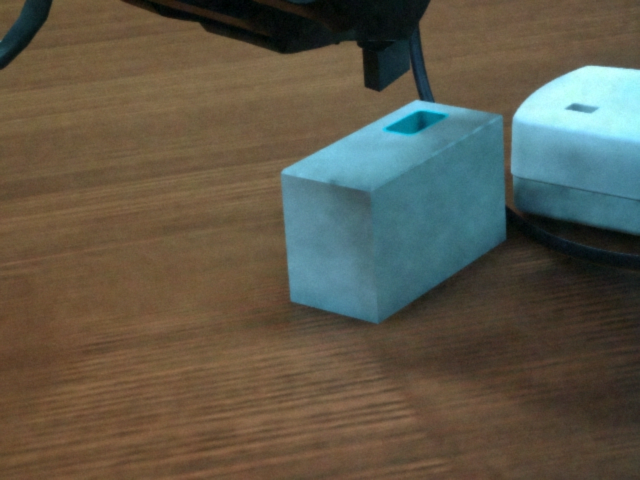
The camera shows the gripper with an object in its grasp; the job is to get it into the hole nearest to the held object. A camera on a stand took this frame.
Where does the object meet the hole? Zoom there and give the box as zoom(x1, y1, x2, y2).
zoom(270, 0, 490, 220)
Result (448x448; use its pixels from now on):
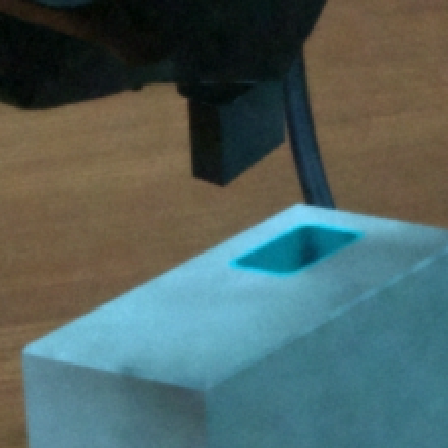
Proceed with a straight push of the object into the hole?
No. Tilt the object's top 12° to the far side, pivoting on its lower end. Move the object 6.0 mm right and 1.3 mm to the far side. Then guide it straight in.
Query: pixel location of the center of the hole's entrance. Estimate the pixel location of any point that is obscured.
[297, 249]
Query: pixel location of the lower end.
[239, 158]
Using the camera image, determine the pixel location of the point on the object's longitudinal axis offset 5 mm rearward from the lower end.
[237, 119]
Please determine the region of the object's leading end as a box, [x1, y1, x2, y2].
[191, 130, 286, 187]
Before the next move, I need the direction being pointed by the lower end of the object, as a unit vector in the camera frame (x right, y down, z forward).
[0.07, 0.81, 0.58]
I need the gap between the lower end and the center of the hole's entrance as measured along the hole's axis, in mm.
11.5
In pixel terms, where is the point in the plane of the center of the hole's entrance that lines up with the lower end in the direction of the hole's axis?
[244, 255]
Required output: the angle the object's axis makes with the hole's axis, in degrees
12
